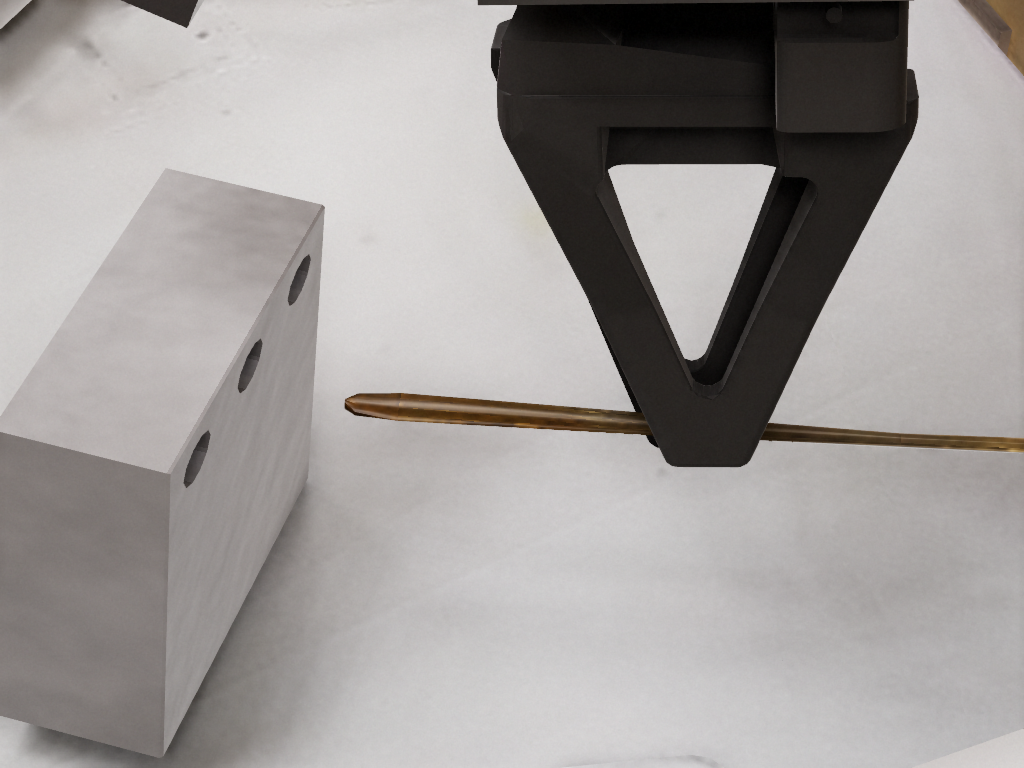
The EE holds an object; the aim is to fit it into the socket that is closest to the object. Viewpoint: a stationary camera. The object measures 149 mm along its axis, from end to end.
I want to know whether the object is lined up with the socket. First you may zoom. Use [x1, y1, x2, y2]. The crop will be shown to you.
[110, 200, 490, 580]
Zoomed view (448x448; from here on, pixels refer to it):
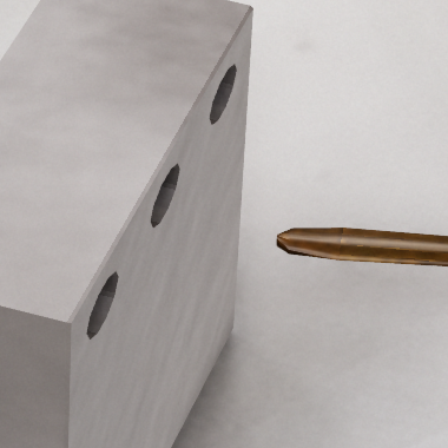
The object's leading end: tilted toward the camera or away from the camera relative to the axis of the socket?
Toward
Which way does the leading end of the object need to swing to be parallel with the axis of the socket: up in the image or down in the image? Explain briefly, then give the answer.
Leading end at (276, 240)
20 mm back along its center line: (409, 248)
If it were straight, that would be at (404, 271)
The difference has a component of 23.3 px up in the image
At about 6.68 px/mm, that's 23.3 / 6.68 = 3.5 mm
Its rear end leans asin(3.5 / 20) = 10° that way, so its leading end points down in the image
=> Up
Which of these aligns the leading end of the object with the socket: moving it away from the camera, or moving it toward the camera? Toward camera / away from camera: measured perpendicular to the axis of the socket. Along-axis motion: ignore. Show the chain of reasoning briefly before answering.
Leading end at (276, 240), socket at (165, 196)
Gap along the axis ≈ 16.4 mm
Pushed straight in, it lands at (173, 214)
Its miss has a component of 12.2 px away from the camera
Scale that way ≈ 1.57 px/mm
Offset = 12.2 / 1.57 = 7.8 mm
=> Toward
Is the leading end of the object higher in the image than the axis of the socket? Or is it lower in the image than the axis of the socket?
Lower
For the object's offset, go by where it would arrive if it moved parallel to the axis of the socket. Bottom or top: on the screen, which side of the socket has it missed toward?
bottom
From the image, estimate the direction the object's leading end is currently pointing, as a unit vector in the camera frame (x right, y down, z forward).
[-1.00, -0.06, 0.04]
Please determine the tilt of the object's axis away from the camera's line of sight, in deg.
84
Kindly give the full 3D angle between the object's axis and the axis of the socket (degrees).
12
